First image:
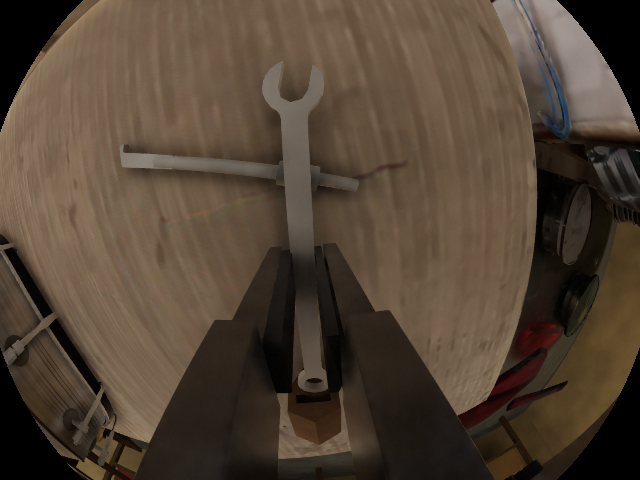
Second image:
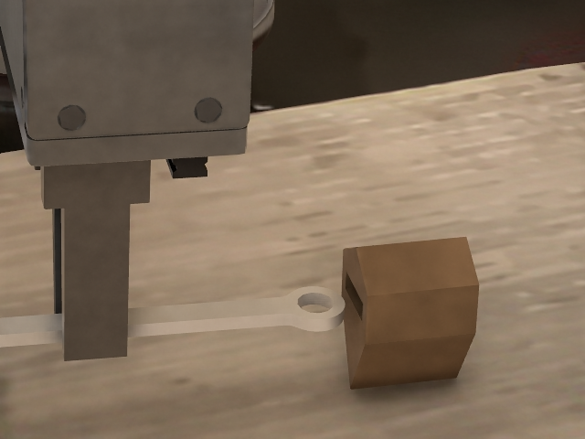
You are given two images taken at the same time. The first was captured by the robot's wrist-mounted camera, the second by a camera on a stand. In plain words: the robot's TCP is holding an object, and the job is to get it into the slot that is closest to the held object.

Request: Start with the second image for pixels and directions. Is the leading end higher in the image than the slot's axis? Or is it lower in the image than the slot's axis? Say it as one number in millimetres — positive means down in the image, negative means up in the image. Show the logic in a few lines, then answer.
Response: Leading end at (343, 306), slot at (354, 296)
Gap along the axis ≈ 2.1 mm
Pushed straight in, it lands at (352, 305)
Its miss has a component of 9.4 px down in the image
Scale that way ≈ 4.01 px/mm
Offset = 9.4 / 4.01 = 2.3 mm
Answer: 2.3
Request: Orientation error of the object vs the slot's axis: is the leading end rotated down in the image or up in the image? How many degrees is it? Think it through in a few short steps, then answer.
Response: Leading end at (343, 306)
50 mm back along its center line: (146, 322)
If it were straight, that would be at (146, 326)
The difference has a component of 4.5 px up in the image
At about 4.08 px/mm, that's 4.5 / 4.08 = 1.1 mm
Its tail end leans asin(1.1 / 50) = 1° that way, so its leading end points down in the image
Answer: down, 1 deg
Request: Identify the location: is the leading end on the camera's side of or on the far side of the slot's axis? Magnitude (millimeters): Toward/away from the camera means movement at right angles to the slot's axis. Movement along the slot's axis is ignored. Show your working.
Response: The second image: leading end at (343, 306), slot at (354, 296)
The first image: leading end at (315, 389), slot at (313, 398)
Let g be the gap along the axis, d the offset away from the second image's camera, and s the offset downward in the second image
s ≈ 2.3 mm
In the second image it looks 2.8 mm out along the axis: 0.97 g + 0.24 d = 2.8
In the first image it looks 1.7 mm across the axis (right is positive): 0.89 d - 0.46 s = 1.7
Solving: g = 2.1 mm, d = 3.1 mm
Answer: far side, 3.1 mm
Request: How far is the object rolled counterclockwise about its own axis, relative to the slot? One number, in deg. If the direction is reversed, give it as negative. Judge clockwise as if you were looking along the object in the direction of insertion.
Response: -4
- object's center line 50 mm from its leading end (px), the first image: (306, 306)
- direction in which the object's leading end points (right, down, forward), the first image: [0.05, 0.95, 0.32]
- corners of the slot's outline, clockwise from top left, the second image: (346, 271), (362, 303), (362, 321), (345, 288)
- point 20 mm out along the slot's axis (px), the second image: (275, 303)
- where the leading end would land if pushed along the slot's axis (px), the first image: (315, 392)
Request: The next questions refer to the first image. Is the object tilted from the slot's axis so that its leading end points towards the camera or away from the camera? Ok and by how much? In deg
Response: away, 1 deg
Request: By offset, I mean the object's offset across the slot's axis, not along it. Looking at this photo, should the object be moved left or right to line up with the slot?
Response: It should be moved left.
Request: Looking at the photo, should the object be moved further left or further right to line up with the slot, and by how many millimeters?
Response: Further left, 1.6 mm
